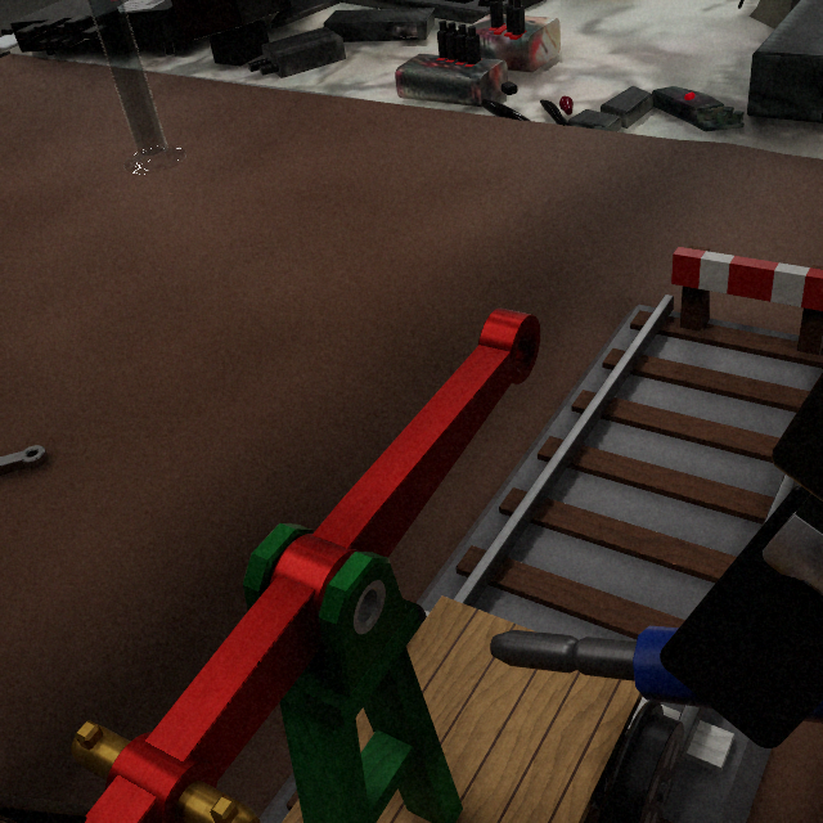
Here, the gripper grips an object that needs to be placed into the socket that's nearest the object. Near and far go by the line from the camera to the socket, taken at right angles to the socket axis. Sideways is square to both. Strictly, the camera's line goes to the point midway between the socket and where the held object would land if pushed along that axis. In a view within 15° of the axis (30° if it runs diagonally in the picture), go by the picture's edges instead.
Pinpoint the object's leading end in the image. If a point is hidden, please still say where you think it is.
[495, 646]
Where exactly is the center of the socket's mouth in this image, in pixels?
[369, 607]
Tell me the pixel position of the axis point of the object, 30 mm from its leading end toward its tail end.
[638, 661]
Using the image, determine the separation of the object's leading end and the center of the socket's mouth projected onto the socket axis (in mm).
29 mm
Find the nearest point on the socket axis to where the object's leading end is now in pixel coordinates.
[491, 657]
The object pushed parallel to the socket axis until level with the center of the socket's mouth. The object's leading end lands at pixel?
[373, 596]
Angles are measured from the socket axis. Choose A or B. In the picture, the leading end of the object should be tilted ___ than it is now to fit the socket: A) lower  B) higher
B
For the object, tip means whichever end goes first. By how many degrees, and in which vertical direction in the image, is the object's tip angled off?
13° down
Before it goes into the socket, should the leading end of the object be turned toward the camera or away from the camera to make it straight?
toward
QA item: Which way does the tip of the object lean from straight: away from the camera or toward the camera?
The tip leans 13° away from the camera.
